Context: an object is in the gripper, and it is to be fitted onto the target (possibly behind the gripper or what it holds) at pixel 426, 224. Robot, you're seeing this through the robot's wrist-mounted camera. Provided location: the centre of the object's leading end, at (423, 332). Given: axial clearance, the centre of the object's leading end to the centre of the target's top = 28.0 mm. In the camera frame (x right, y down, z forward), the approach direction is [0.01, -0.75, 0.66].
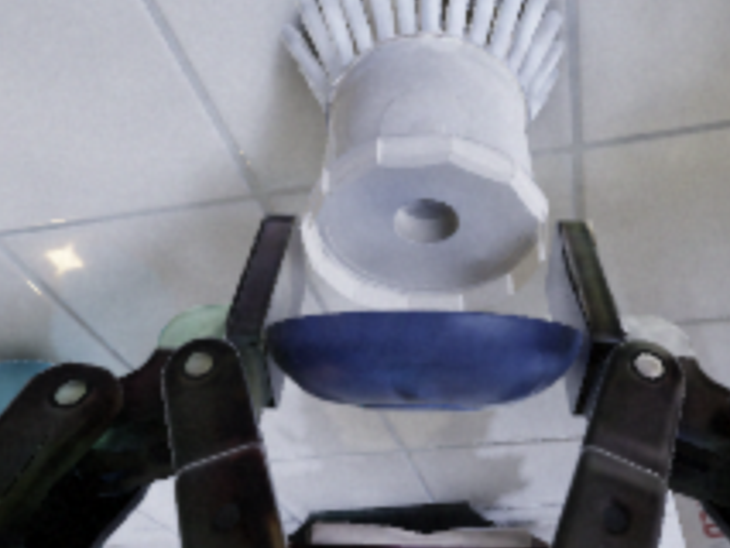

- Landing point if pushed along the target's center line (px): (425, 225)
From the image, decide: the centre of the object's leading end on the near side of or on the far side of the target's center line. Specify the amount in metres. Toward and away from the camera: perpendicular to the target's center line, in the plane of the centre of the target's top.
0.0003 m to the far side
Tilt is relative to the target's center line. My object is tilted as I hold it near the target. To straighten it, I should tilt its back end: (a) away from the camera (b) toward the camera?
b
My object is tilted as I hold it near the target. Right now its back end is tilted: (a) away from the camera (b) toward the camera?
a
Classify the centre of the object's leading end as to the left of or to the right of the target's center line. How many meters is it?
0.0002 m left
